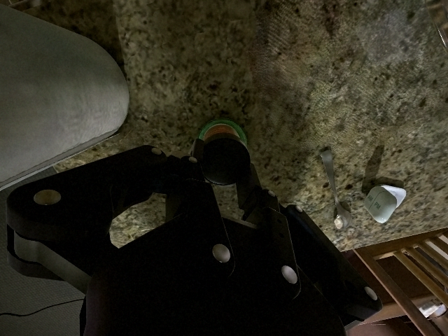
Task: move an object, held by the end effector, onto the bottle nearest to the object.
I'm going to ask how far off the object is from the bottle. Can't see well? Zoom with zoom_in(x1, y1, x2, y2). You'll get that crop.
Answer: zoom_in(140, 80, 280, 220)
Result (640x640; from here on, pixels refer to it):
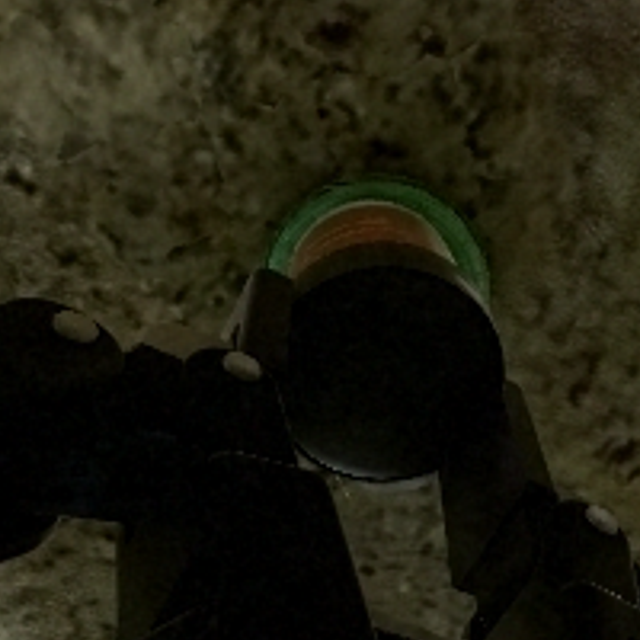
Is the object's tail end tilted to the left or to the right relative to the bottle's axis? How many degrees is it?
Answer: 2 deg left
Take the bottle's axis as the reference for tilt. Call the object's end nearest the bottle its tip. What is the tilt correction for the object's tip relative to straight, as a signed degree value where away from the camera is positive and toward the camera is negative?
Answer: +6°
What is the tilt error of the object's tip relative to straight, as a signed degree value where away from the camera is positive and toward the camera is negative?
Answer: -6°
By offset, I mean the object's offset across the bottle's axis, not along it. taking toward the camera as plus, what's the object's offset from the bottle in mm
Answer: +19.8 mm
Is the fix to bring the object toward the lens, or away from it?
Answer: Away from the lens, 19.8 mm.
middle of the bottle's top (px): (393, 421)
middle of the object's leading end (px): (381, 347)
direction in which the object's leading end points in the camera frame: [-0.04, -0.50, 0.87]
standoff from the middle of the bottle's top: 11.1 mm
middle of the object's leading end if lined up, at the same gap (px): (397, 446)
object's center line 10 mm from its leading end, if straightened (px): (384, 367)
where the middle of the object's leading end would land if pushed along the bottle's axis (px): (378, 327)
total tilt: 7 deg
